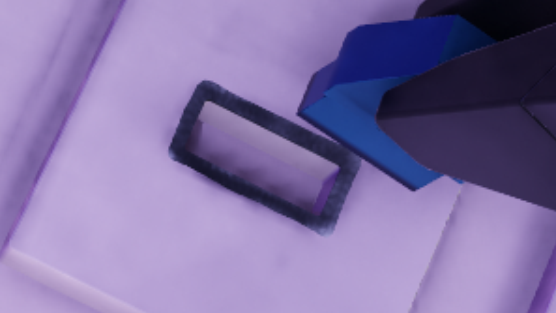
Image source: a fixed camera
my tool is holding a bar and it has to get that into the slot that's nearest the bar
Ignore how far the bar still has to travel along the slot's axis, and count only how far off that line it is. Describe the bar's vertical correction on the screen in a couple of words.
Move it down
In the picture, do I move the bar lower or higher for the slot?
Move it lower in the picture.
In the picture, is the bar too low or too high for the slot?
It's too high in the picture.
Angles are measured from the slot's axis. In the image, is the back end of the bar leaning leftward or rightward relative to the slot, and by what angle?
Rightward, 16°
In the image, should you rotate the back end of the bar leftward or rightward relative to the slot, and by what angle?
Leftward, 16°
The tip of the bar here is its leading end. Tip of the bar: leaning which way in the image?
Left
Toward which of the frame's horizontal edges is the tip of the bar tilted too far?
Toward the bottom edge
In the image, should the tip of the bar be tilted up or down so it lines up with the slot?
up
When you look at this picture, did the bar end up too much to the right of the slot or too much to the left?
right
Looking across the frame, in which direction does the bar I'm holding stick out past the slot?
To the right.
